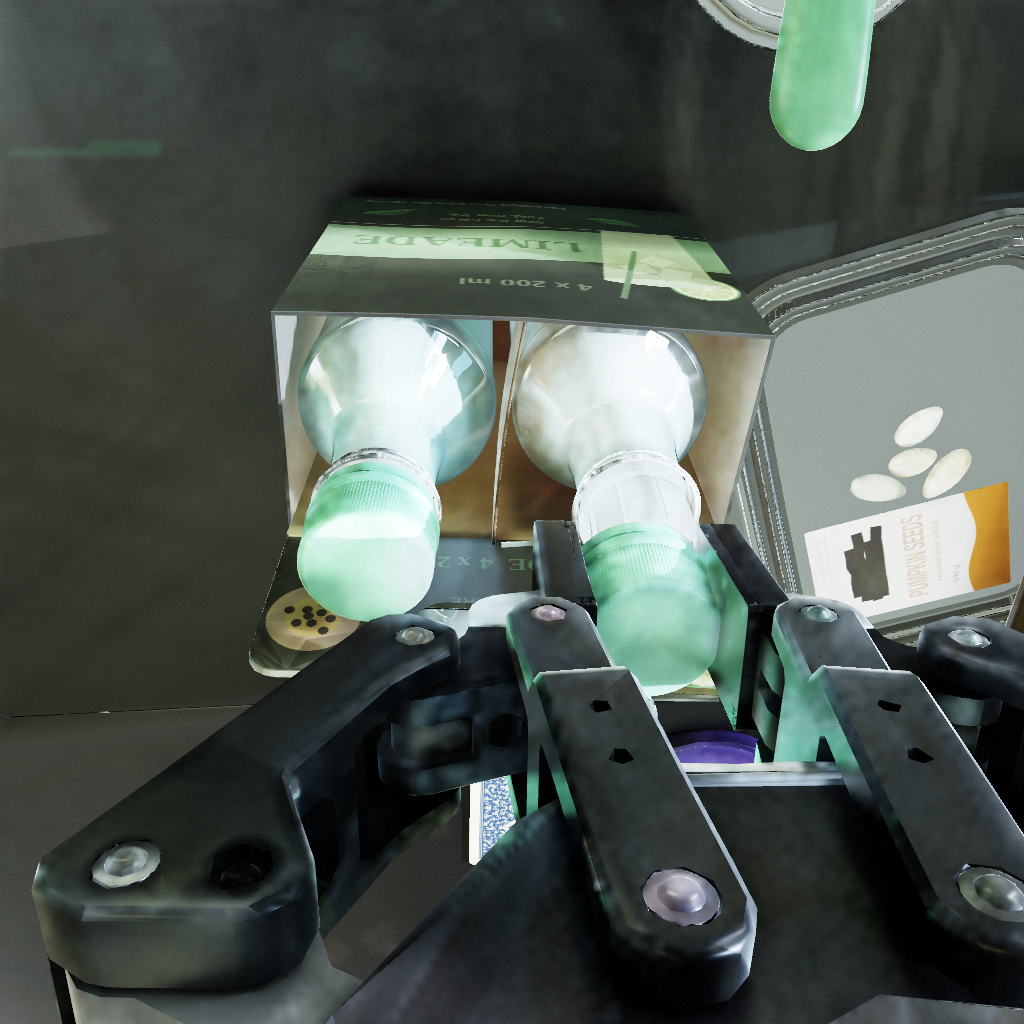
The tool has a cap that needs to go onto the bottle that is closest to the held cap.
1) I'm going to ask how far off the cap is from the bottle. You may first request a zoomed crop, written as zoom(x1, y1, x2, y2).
zoom(450, 450, 710, 710)
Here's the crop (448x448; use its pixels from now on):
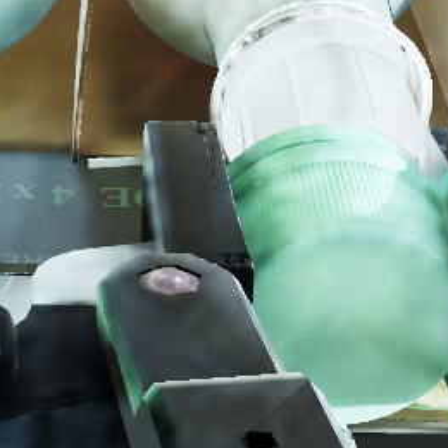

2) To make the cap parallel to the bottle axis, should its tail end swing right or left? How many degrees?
left, 1 degree

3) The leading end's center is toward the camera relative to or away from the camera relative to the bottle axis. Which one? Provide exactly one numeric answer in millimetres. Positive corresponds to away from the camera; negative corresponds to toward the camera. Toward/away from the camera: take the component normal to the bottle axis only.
0.3

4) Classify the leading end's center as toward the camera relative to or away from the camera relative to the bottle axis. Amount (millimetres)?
away, 0.3 mm

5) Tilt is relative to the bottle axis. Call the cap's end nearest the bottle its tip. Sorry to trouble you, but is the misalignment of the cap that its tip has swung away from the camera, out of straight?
Yes

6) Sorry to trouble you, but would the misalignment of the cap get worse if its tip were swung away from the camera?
Yes
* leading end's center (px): (316, 221)
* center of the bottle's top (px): (343, 194)
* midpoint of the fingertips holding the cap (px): (309, 210)
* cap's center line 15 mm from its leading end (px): (338, 307)
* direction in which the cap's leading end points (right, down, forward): [-0.03, -0.50, 0.86]

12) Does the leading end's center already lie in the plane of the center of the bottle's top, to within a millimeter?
no
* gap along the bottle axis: 3.2 mm
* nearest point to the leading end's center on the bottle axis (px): (348, 211)
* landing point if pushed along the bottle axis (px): (312, 204)
